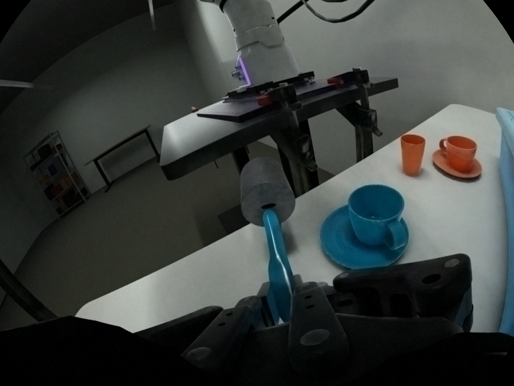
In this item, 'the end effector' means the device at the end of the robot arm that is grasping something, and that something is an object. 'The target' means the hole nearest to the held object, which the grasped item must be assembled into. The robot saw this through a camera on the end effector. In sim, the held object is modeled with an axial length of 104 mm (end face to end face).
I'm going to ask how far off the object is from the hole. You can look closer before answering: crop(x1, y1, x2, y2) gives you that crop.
crop(210, 190, 310, 290)
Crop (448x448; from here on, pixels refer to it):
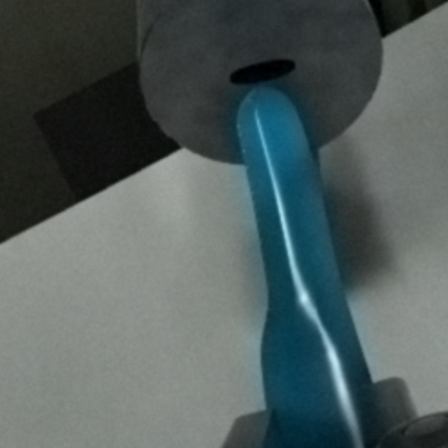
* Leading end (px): (260, 89)
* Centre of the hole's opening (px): (262, 72)
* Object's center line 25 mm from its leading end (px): (283, 194)
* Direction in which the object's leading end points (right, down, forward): [-0.13, -0.67, 0.73]
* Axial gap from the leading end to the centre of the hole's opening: 3 mm
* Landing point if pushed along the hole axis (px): (258, 81)
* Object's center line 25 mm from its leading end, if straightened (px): (277, 175)
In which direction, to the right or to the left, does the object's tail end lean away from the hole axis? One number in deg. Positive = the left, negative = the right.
-1
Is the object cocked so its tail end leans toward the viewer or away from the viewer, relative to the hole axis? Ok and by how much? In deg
12° away
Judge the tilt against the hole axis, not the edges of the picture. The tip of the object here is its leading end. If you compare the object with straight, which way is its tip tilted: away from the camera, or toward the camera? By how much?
Toward the camera, 12 degrees
